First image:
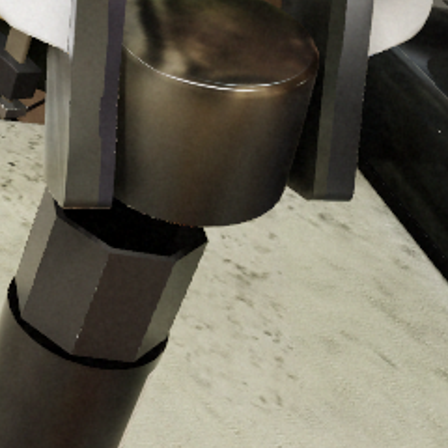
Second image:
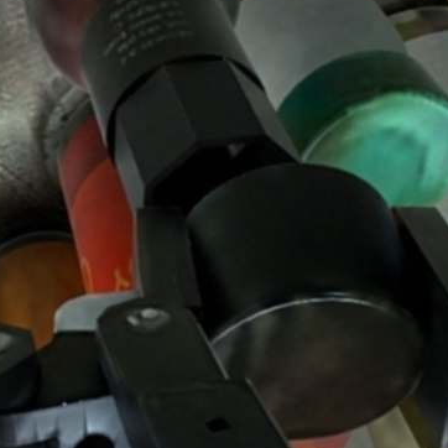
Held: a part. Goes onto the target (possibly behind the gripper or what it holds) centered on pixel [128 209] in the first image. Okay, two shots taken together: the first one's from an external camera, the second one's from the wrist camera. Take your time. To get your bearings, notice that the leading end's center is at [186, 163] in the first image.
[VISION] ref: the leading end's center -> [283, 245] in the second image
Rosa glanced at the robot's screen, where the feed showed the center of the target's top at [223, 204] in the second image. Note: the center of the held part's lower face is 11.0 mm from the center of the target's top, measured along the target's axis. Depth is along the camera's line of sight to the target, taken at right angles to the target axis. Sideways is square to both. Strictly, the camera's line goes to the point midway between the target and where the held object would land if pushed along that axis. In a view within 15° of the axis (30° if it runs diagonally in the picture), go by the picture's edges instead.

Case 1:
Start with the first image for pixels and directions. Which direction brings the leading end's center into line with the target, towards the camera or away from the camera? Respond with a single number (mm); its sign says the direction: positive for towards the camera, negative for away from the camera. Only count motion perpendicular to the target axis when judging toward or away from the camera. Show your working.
The first image: leading end at [186, 163], target at [128, 209]
The second image: leading end at [283, 245], target at [223, 204]
Let g be the gap along the axis, d the offset away from the first image's camera, and s the offset to the right in the first image
s ≈ 6.3 mm
In the first image it looks 10.6 mm out along the axis: 0.86 g + 0.51 d - 0.01 s = 10.6
In the second image it looks 9.6 mm out along the axis: 0.68 g - 0.51 d + 0.52 s = 9.6
Solving: g = 11.0 mm, d = 2.3 mm
Answer: 2.3
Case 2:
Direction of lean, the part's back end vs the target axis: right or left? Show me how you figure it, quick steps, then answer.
Leading end at [186, 163]
20 mm back along its center line: [210, 61]
If it were straight, that would be at [228, 60]
The difference has a component of 17.0 px left
At about 6.33 px/mm, that's 17.0 / 6.33 = 2.7 mm
Its back end leans asin(2.7 / 20) = 8° that way, so its leading end points right
Answer: Left
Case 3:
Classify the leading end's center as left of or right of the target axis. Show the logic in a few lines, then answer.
Leading end at [186, 163], target at [128, 209]
Gap along the axis ≈ 11.0 mm
Pushed straight on, it lands at [165, 216]
Its miss has a component of 36.9 px right
Scale that way ≈ 5.87 px/mm
Offset = 36.9 / 5.87 = 6.3 mm
Answer: Right
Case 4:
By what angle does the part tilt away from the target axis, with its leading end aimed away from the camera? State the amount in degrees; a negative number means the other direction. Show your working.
Leading end at [186, 163]
20 mm back along its center line: [210, 61]
If it were straight, that would be at [228, 60]
The difference has a component of 5.5 px towards the camera
At about 2.46 px/mm, that's 5.5 / 2.46 = 2.2 mm
Its back end leans asin(2.2 / 20) = 6° that way, so its leading end points away from the camera
Answer: 6
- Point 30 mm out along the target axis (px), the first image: [187, 56]
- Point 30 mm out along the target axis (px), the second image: [281, 337]
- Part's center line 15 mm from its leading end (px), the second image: [298, 317]
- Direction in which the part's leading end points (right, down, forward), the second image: [-0.03, -0.70, 0.72]
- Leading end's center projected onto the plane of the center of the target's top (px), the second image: [262, 201]
